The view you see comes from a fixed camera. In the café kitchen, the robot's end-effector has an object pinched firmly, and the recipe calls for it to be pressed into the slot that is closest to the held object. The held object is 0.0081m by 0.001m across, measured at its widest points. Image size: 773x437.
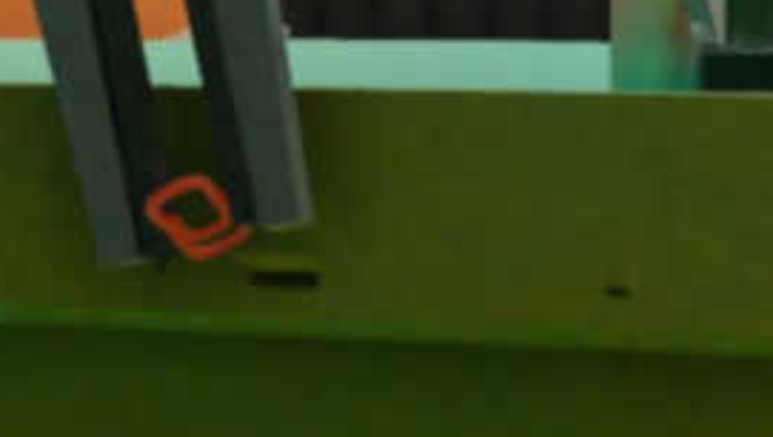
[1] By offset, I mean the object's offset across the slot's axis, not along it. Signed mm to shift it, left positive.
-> -4.4 mm

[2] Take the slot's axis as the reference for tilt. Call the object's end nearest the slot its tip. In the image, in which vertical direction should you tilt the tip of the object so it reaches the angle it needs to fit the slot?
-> Up

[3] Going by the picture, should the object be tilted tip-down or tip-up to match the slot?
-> tip-up

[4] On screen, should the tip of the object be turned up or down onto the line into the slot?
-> up

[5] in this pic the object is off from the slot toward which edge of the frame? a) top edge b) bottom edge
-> a

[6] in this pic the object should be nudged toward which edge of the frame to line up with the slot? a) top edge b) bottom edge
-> b

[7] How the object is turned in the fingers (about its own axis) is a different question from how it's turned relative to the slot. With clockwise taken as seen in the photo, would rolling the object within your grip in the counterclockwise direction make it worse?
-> Yes

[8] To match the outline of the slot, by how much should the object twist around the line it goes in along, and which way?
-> Clockwise, 28.9°.
